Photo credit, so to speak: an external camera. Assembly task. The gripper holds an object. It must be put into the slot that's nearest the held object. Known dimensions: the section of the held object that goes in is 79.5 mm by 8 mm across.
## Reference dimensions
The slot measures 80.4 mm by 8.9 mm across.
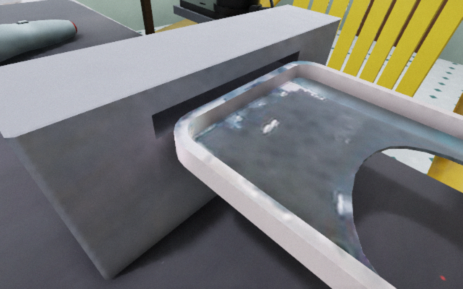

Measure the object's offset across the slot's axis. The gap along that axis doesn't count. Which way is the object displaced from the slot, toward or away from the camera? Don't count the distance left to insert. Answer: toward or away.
away
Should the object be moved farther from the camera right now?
No
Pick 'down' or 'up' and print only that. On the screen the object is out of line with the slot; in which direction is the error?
down
